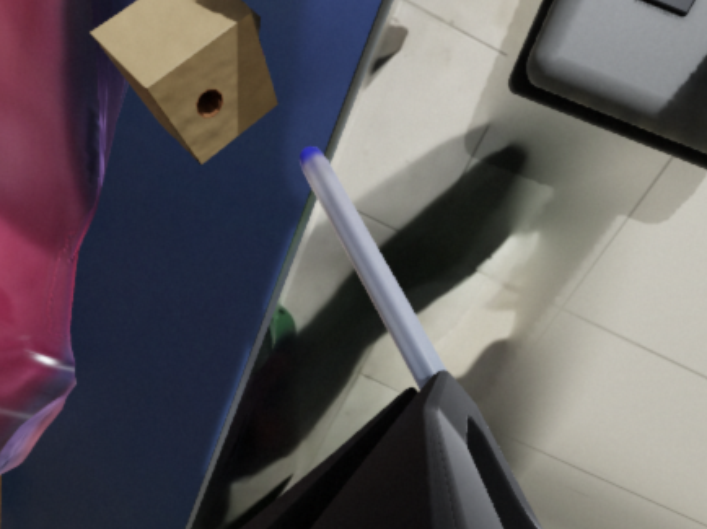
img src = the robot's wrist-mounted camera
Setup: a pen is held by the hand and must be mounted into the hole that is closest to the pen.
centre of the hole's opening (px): (210, 103)
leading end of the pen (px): (308, 152)
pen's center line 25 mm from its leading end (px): (341, 213)
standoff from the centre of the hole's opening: 35 mm
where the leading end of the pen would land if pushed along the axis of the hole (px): (236, 84)
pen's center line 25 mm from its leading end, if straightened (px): (361, 204)

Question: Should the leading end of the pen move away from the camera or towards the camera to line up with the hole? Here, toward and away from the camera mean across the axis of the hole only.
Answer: towards

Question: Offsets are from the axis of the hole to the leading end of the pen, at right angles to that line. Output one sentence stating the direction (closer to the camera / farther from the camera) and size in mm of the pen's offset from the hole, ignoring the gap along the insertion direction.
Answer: The pen is 4 mm farther from the camera.

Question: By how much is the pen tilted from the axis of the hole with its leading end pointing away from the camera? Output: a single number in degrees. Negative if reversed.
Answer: 10.9

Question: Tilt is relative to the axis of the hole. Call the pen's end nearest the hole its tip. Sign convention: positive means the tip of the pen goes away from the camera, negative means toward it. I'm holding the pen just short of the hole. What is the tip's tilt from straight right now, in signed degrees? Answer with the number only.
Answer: 10.9

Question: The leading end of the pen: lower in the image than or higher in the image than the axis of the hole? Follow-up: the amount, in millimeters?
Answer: 11 mm higher

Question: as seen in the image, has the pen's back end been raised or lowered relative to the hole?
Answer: it's been lowered.

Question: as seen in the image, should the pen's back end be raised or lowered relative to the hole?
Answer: it should be raised.
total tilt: 18.5 degrees
